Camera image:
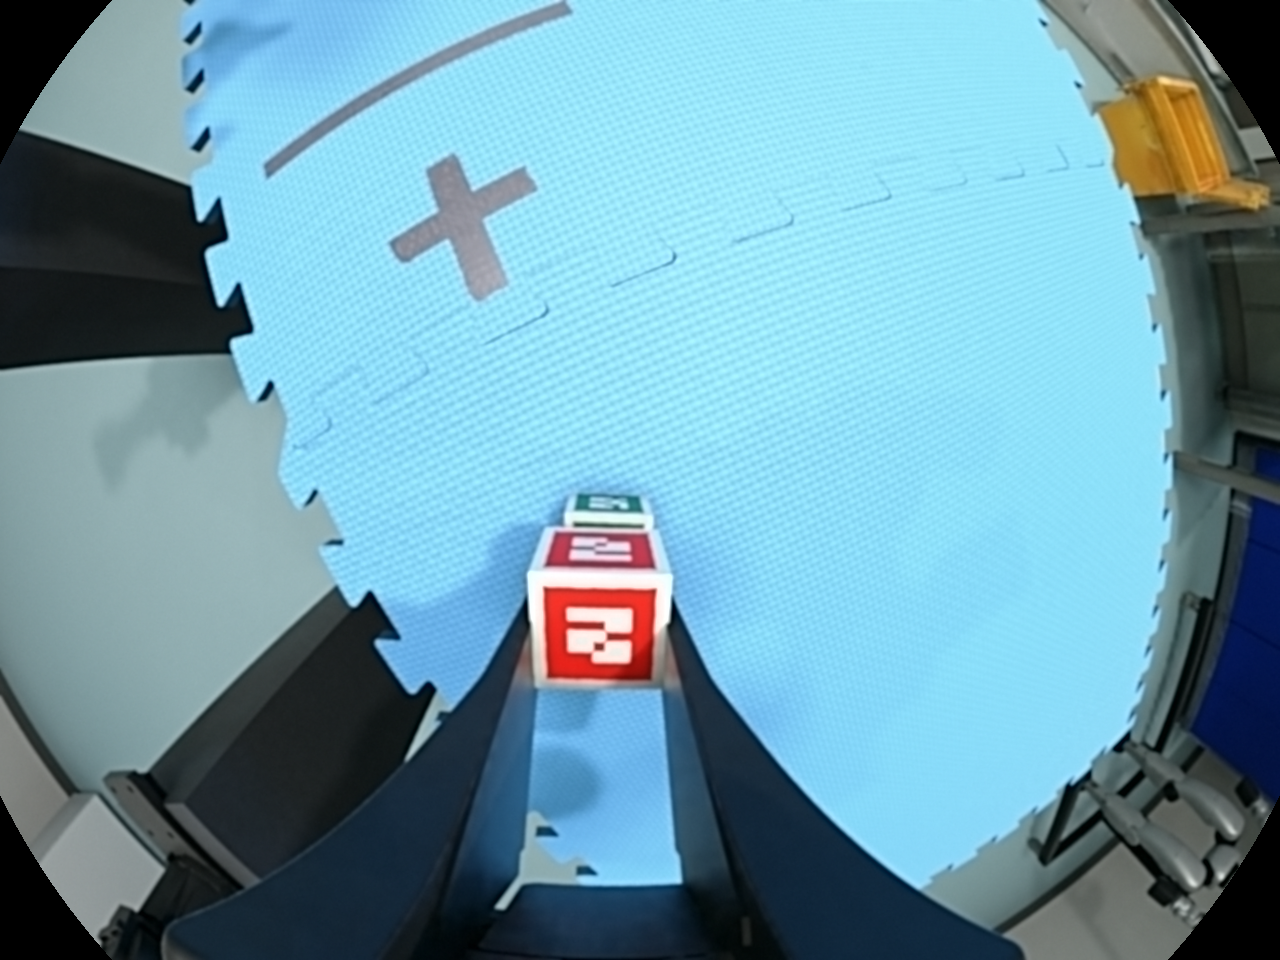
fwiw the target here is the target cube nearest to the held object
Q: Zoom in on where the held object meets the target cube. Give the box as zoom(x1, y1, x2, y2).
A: zoom(480, 430, 730, 680)
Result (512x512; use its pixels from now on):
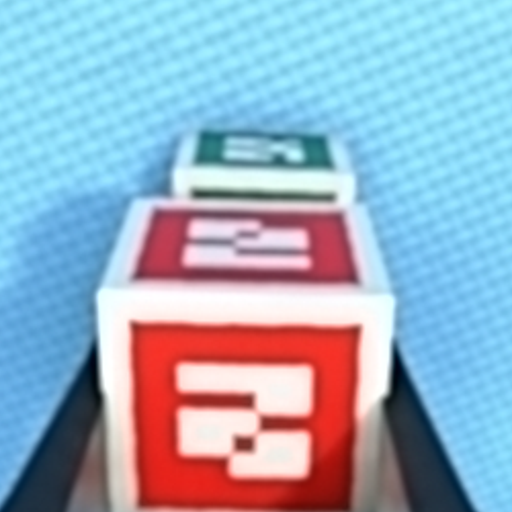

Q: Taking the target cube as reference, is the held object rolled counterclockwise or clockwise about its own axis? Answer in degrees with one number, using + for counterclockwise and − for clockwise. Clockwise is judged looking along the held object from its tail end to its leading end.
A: +1

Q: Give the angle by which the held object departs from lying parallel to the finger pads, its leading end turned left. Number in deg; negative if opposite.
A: +1

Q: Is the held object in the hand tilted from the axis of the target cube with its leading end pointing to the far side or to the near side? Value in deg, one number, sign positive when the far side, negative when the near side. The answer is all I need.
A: 0

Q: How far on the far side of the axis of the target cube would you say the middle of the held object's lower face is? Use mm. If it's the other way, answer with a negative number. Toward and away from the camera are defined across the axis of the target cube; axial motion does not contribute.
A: -8

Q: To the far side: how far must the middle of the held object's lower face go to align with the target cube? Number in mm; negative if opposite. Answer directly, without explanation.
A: +8
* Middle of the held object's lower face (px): (247, 306)
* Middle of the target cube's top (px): (260, 258)
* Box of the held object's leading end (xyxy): [133, 197, 364, 404]
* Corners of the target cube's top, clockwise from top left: (172, 168), (355, 175), (344, 340), (171, 335)
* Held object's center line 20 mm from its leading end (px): (245, 371)
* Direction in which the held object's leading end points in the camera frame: [-0.06, -0.23, 0.97]
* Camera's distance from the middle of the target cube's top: 18.6 cm
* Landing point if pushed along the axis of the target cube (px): (248, 219)
